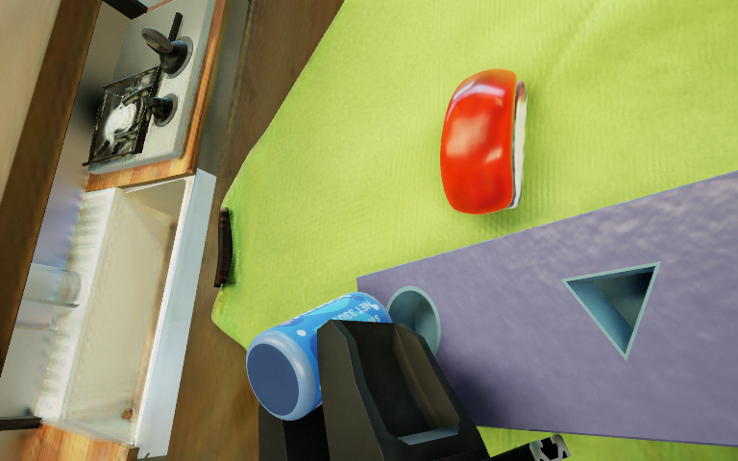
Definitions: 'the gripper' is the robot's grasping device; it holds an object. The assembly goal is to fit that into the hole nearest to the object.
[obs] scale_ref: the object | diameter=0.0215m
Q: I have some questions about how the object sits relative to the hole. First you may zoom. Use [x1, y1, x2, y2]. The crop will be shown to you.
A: [210, 111, 560, 461]
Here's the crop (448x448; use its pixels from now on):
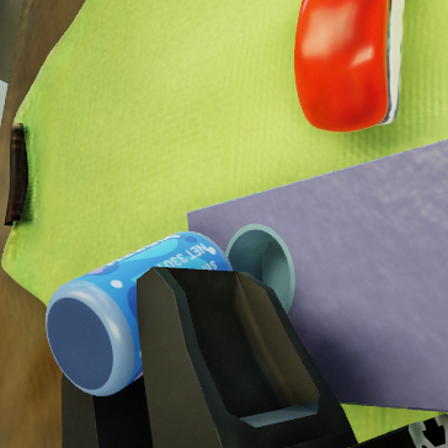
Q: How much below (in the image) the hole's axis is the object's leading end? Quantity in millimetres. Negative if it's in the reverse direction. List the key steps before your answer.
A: Leading end at [202, 274], hole at [256, 276]
Gap along the axis ≈ 16.0 mm
Pushed straight in, it lands at [253, 270]
Its miss has a component of 6.3 px up in the image
Scale that way ≈ 4.24 px/mm
Offset = 6.3 / 4.24 = 1.5 mm
Answer: -1.5
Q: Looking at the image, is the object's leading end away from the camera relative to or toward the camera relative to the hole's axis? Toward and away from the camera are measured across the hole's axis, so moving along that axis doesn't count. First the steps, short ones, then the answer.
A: Leading end at [202, 274], hole at [256, 276]
Gap along the axis ≈ 16.0 mm
Pushed straight in, it lands at [253, 270]
Its miss has a component of 1.9 px away from the camera
Scale that way ≈ 2.86 px/mm
Offset = 1.9 / 2.86 = 0.7 mm
Answer: away
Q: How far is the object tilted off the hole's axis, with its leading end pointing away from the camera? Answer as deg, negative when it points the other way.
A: 12
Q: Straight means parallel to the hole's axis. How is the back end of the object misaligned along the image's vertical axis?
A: Tilted down
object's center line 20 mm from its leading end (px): [143, 308]
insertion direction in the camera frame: [0.78, 0.07, 0.62]
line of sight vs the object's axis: 43 deg
